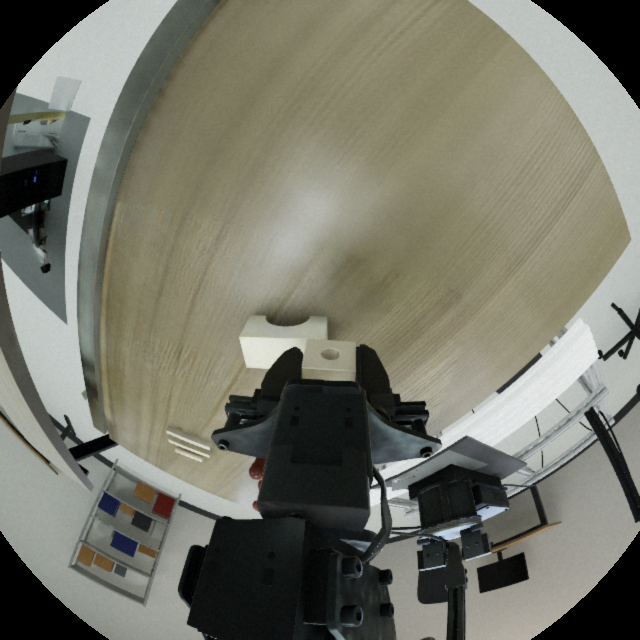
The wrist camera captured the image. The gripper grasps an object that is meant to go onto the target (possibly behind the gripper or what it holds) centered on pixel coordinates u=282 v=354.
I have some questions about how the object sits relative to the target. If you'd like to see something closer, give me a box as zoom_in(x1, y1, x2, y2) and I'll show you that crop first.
zoom_in(160, 190, 490, 520)
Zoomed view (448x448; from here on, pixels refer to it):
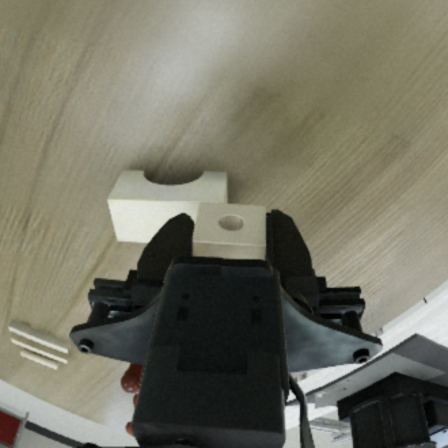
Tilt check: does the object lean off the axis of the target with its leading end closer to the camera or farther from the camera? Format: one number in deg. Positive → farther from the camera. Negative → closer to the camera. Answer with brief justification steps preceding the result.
Leading end at (230, 227)
20 mm back along its center line: (229, 255)
If it were straight, that would be at (228, 257)
The difference has a component of 1.8 px closer to the camera
At about 1.66 px/mm, that's 1.8 / 1.66 = 1.1 mm
Its tail end leans asin(1.1 / 20) = 3° that way, so its leading end points farther from the camera
Answer: 3
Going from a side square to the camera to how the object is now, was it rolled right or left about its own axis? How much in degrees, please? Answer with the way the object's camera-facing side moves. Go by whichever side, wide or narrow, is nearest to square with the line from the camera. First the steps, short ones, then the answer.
Across its leading end, its midline runs from (198, 225) to (262, 229)
Square to the camera, that would run from (198, 225) to (262, 229)
So it's rolled about 0°
Answer: 0 degrees
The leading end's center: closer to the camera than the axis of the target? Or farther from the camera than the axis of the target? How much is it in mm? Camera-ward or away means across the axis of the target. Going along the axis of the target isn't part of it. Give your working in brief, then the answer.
Leading end at (230, 227), target at (166, 223)
Gap along the axis ≈ 11.2 mm
Pushed straight on, it lands at (231, 213)
Its miss has a component of 22.5 px closer to the camera
Scale that way ≈ 1.51 px/mm
Offset = 22.5 / 1.51 = 14.9 mm
Answer: 14.9 mm closer
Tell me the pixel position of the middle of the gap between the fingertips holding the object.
(230, 237)
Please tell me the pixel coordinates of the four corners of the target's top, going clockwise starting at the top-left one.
(106, 199), (224, 202), (225, 246), (117, 241)
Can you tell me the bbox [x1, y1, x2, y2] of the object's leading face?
[198, 200, 266, 252]
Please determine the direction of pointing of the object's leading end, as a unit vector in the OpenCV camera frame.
[0.07, -0.48, 0.87]
